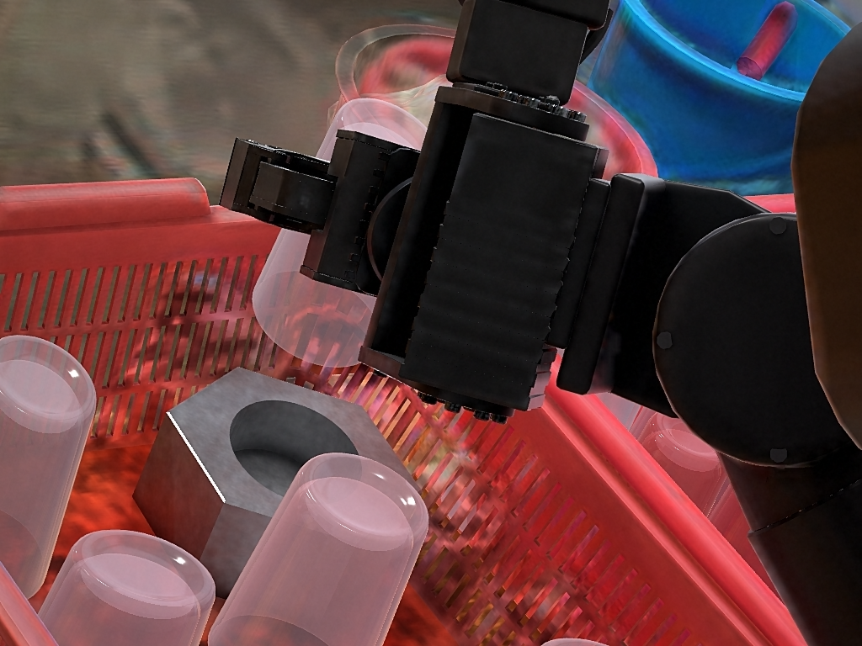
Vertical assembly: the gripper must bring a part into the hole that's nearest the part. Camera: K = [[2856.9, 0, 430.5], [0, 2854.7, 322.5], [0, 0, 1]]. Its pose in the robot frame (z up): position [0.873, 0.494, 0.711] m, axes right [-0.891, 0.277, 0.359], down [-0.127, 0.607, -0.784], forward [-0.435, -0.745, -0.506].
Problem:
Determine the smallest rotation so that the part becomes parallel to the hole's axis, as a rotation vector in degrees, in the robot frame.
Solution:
[2, -1, 0]
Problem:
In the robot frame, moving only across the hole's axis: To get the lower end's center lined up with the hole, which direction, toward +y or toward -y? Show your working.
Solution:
Move to the right ≈ 14.5 mm, along [-0.88, 0.47, 0.00]
Move further from the camera ≈ -16.8 mm, along [-0.47, -0.88, 0.00]
y: 14.5 × 0.47 + -16.8 × -0.88 = 21.6 mm
Final answer: +y
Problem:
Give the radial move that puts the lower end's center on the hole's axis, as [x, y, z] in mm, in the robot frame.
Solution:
[-4.8, 21.6, 0.0]
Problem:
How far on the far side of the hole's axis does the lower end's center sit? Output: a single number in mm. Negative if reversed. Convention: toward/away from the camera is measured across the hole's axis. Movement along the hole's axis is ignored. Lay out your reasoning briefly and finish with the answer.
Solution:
Lower end at (315, 318), hole at (296, 451)
Gap along the axis ≈ 52.6 mm
Pushed straight in, it lands at (273, 416)
Its miss has a component of 22.3 px further from the camera
Scale that way ≈ 1.33 px/mm
Offset = 22.3 / 1.33 = 16.8 mm
Final answer: +16.8
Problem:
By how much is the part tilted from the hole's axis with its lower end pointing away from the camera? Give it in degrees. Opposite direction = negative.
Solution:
+2
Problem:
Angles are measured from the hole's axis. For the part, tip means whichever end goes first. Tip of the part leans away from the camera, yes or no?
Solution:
Yes
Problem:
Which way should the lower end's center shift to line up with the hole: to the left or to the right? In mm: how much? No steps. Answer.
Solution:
14.5 mm right
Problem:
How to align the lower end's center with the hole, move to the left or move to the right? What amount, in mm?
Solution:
14.5 mm right
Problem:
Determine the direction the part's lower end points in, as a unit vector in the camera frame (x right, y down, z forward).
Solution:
[-0.35, 0.77, 0.54]
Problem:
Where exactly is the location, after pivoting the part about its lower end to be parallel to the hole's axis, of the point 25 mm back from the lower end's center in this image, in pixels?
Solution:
(336, 270)
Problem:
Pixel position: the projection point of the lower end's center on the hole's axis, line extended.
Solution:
(339, 352)
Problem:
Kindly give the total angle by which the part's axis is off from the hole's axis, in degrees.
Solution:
2
